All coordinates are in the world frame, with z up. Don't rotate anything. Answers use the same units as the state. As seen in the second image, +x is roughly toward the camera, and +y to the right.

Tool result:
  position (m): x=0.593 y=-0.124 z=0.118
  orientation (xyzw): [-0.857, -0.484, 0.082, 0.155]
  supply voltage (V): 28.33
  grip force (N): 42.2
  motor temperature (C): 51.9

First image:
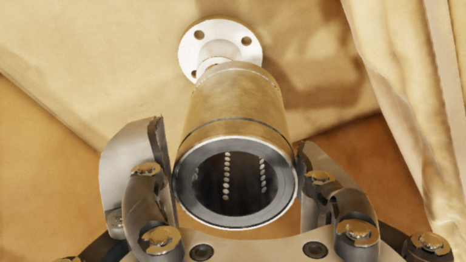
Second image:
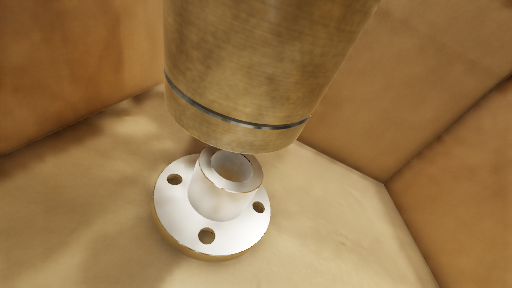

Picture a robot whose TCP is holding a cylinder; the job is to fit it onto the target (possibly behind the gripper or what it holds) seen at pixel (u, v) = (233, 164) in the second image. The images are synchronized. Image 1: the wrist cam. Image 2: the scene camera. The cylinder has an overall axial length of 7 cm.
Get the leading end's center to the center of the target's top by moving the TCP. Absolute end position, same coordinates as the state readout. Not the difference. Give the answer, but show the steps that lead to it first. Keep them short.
Now at x=0.593 y=-0.124 z=0.118
Move by x=0.008 y=0.008 z=-0.023
x: 0.593 + 0.008 = 0.601
y: -0.124 + 0.008 = -0.116
z: 0.118 - 0.023 = 0.095
Answer: x=0.601 y=-0.116 z=0.095
